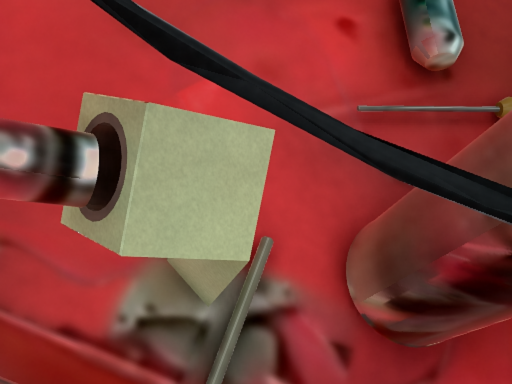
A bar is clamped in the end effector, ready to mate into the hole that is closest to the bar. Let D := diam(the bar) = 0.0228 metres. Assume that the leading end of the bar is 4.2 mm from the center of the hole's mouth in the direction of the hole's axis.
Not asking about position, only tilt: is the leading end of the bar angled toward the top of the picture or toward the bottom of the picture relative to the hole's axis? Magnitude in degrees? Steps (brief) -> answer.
Leading end at (86,170)
20 mm back along its center line: (18,160)
If it were straight, that would be at (22,162)
The difference has a component of 0.7 px toward the top of the picture
At about 3.46 px/mm, that's 0.7 / 3.46 = 0.2 mm
Its back end leans asin(0.2 / 20) = 1° that way, so its leading end points toward the bottom of the picture
Answer: down, 1°

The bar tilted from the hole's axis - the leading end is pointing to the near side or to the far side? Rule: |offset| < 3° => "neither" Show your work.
If it were straight, the bar would be seen about 64° from end-on
It's seen about 73° from end-on
Its back end leans 73 - 64 = 9° to the far side, so its leading end points to the near side
Answer: near side

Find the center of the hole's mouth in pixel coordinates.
(98,166)

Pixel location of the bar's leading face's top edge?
(91,133)

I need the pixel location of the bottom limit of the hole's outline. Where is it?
(92,211)

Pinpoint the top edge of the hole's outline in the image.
(104,122)

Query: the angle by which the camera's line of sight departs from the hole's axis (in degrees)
63°

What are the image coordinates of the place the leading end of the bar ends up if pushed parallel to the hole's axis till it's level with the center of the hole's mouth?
(98,172)
